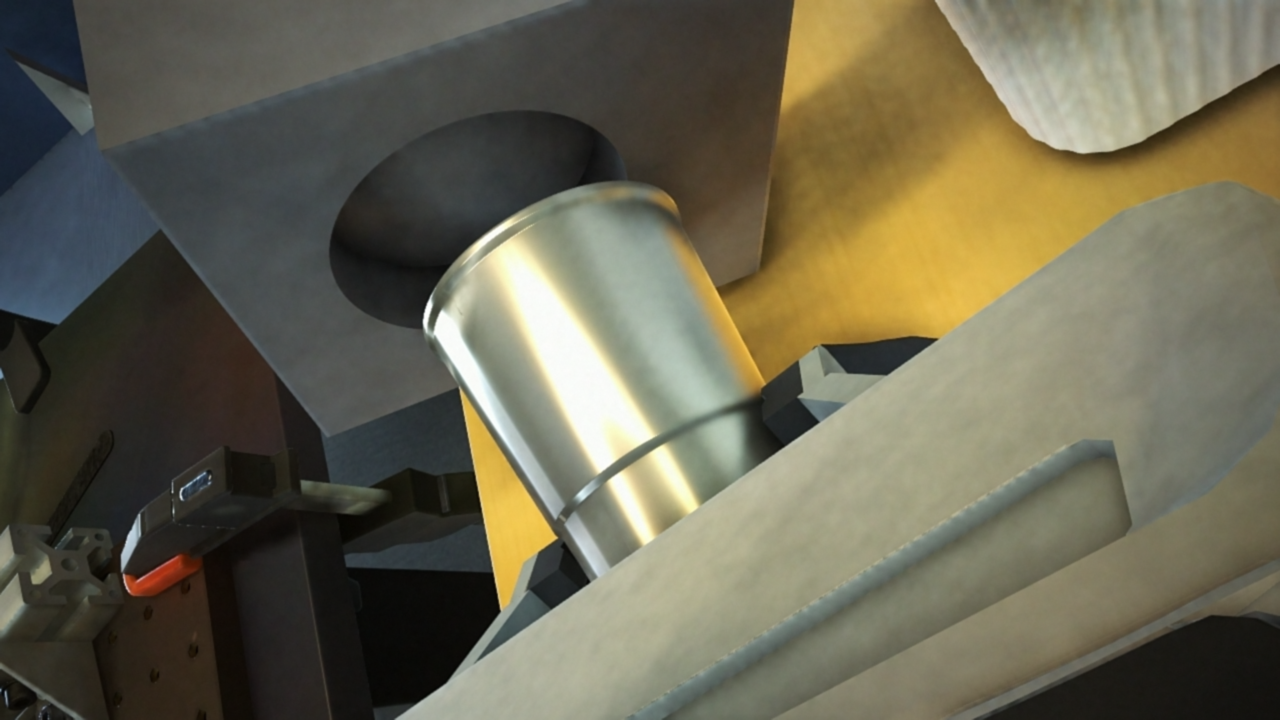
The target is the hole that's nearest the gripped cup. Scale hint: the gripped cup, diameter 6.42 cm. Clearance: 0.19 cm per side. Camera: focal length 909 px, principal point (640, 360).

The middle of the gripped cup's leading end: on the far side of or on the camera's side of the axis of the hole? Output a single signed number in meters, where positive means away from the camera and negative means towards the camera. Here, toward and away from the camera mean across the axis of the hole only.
0.0113
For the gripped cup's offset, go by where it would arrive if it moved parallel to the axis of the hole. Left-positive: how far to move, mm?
9.6 mm
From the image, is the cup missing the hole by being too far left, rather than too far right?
No
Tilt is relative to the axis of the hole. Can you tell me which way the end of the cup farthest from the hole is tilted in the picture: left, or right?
Right
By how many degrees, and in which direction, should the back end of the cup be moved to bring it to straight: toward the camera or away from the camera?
6°, toward the camera
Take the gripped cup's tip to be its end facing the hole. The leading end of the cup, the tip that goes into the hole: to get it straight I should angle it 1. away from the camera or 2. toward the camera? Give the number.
1
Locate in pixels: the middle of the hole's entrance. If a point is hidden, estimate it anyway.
(487, 232)
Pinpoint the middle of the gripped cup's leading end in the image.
(555, 279)
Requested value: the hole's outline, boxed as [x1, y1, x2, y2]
[330, 110, 627, 329]
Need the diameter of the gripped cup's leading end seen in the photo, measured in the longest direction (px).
284 px
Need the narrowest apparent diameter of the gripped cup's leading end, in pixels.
138 px
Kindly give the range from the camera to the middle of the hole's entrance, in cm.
20.7 cm
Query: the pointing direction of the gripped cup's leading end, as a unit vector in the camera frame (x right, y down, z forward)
[-0.48, -0.80, 0.37]
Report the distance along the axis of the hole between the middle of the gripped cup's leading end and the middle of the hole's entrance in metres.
0.0111 m
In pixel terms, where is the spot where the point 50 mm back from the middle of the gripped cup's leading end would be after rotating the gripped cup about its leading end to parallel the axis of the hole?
(642, 463)
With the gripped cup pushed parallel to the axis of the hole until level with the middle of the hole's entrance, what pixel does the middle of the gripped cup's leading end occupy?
(538, 243)
